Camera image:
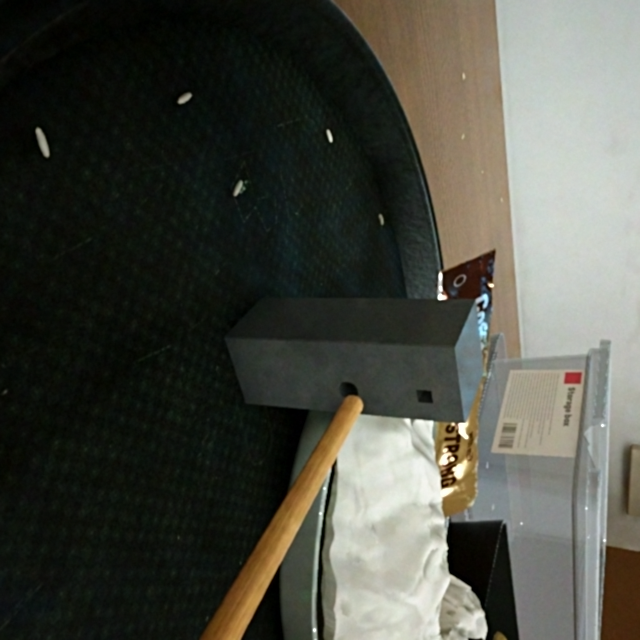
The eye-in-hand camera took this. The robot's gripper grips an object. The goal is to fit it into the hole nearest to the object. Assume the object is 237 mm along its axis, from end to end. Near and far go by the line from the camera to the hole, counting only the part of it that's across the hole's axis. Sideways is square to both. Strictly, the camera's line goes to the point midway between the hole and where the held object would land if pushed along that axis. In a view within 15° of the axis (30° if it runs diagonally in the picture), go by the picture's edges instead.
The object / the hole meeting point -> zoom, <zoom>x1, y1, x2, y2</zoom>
<zoom>310, 350, 430, 470</zoom>
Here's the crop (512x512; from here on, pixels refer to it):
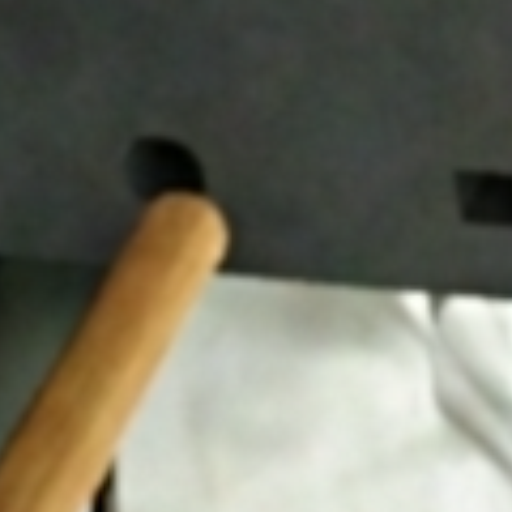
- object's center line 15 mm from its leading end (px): (106, 368)
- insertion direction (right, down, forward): [0.40, -0.51, 0.77]
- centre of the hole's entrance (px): (163, 173)
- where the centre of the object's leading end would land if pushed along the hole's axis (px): (239, 136)
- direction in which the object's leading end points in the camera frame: [0.39, -0.51, 0.76]
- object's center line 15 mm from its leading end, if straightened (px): (104, 366)

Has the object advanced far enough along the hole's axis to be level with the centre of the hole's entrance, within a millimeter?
no

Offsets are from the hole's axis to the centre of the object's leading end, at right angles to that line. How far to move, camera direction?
6.6 mm away from the camera.
